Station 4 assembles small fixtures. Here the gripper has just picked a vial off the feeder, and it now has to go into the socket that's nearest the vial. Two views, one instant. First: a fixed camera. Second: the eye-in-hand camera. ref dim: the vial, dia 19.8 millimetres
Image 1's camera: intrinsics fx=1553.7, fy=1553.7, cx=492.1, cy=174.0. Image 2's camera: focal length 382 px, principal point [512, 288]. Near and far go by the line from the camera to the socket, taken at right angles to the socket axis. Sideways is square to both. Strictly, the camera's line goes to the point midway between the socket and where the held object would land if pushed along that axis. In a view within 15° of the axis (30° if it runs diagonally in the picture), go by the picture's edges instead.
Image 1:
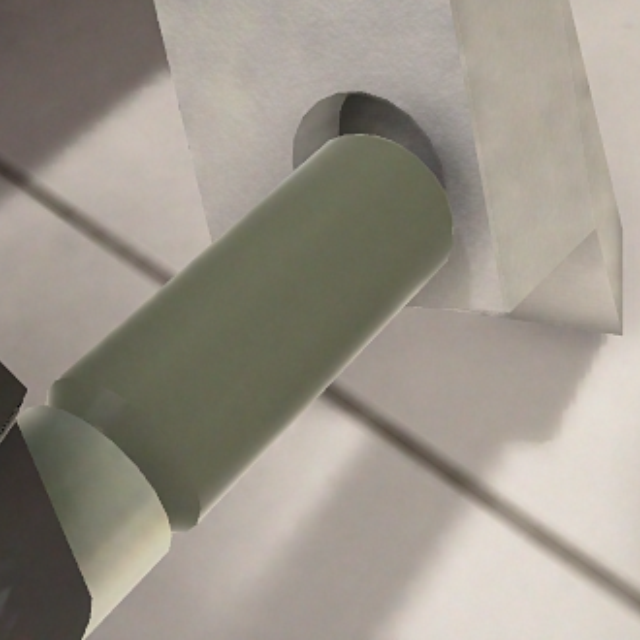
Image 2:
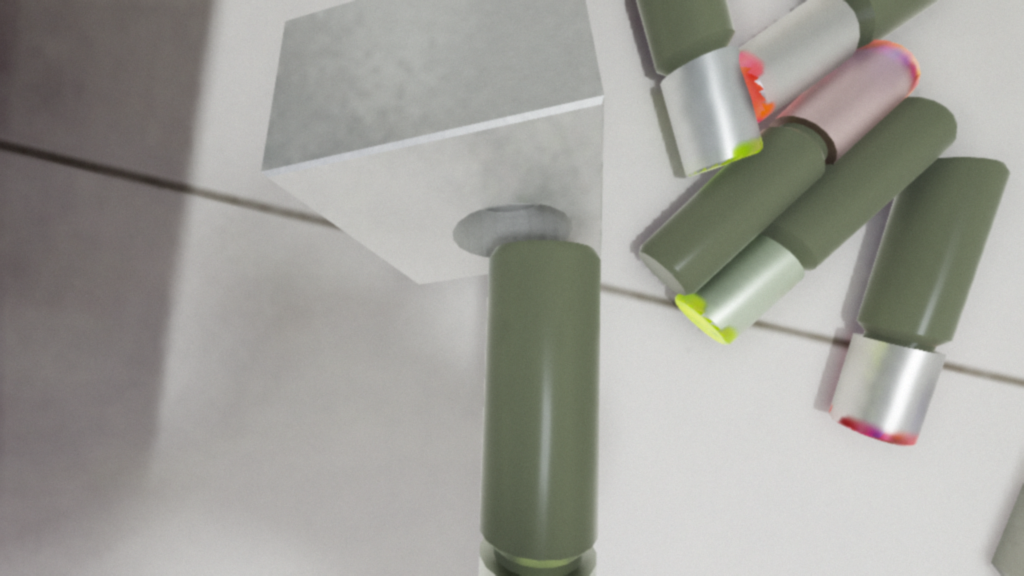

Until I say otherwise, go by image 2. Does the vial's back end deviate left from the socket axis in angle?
yes

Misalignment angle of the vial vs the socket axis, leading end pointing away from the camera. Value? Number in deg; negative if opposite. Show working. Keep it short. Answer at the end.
If it were straight, the vial would be seen about 66° from end-on
It's seen about 79° from end-on
Its back end leans 79 - 66 = 13° farther from the camera, so its leading end points closer to the camera
Answer: -13

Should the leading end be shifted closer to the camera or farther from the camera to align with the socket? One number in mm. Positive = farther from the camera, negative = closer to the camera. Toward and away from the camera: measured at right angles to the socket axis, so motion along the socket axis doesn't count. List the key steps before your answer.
Image 2: leading end at [544, 250], socket at [512, 234]
Image 1: leading end at [391, 197], socket at [367, 176]
Let g be the gap along the axis, d the offset away from image 2's camera, and s the offset to the right in image 2
s ≈ 5.4 mm
In image 2 it looks 3.3 mm out along the axis: 0.89 g + 0.45 d - 0.02 s = 3.3
In image 1 it looks 3.7 mm across the axis (down is positive): 0.8 d + 0.6 s = 3.7
Solving: g = 3.5 mm, d = 0.6 mm
Answer: -0.6

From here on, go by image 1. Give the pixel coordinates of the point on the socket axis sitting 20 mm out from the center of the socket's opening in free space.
[275, 240]

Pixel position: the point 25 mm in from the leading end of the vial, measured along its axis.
[259, 324]

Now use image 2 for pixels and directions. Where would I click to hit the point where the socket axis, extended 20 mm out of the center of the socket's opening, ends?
[522, 343]

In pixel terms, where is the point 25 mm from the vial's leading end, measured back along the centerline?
[541, 392]

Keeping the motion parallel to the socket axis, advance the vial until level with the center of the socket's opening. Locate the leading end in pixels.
[542, 233]

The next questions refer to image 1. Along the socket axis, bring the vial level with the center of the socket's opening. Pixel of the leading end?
[406, 186]

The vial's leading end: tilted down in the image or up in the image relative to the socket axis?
up

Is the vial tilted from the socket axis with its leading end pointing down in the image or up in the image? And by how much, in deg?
6 degrees up
